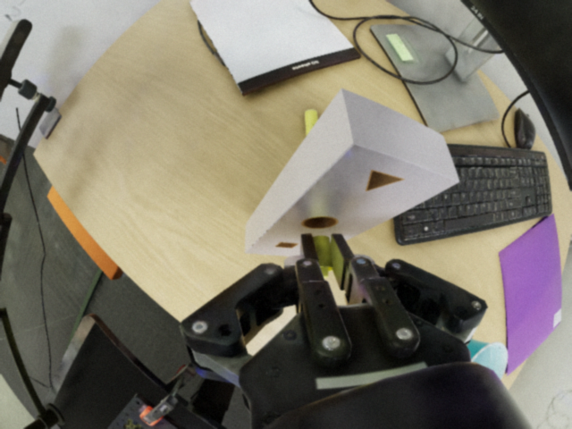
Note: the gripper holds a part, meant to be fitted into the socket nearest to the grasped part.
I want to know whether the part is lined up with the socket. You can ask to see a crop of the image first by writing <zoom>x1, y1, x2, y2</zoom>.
<zoom>260, 200, 360, 300</zoom>
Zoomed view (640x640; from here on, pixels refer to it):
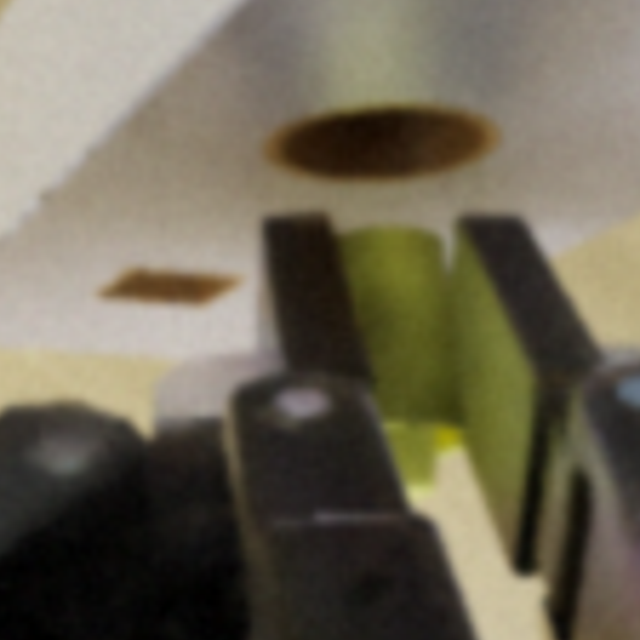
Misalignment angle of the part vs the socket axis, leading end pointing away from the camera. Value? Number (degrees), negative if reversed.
5
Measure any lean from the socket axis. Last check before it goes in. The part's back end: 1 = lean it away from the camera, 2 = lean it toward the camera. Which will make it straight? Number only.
1
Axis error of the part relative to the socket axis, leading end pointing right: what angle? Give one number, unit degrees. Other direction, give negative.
-1
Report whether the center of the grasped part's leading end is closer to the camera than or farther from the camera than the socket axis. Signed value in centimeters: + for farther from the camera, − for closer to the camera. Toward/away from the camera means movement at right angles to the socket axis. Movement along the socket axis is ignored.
1.51
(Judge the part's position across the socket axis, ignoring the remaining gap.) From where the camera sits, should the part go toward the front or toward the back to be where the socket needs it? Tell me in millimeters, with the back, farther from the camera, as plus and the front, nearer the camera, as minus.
-15.1 mm
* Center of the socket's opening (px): [381, 146]
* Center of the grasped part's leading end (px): [380, 250]
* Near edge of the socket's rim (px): [379, 109]
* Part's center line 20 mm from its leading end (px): [391, 423]
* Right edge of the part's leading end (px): [446, 245]
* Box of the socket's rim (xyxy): [277, 108, 486, 179]
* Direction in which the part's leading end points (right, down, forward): [-0.01, -0.89, 0.45]
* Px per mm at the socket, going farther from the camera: 3.1
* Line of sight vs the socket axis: 71°
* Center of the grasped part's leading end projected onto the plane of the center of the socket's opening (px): [376, 190]
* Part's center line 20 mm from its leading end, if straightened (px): [389, 427]
